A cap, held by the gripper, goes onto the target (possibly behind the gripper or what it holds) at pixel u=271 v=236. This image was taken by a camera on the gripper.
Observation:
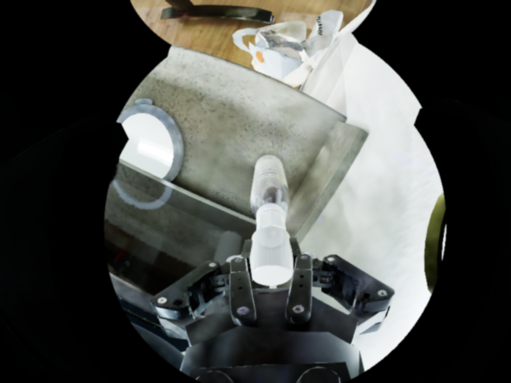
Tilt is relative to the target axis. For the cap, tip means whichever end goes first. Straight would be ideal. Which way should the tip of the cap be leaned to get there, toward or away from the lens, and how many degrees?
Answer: Away from the lens, 10°
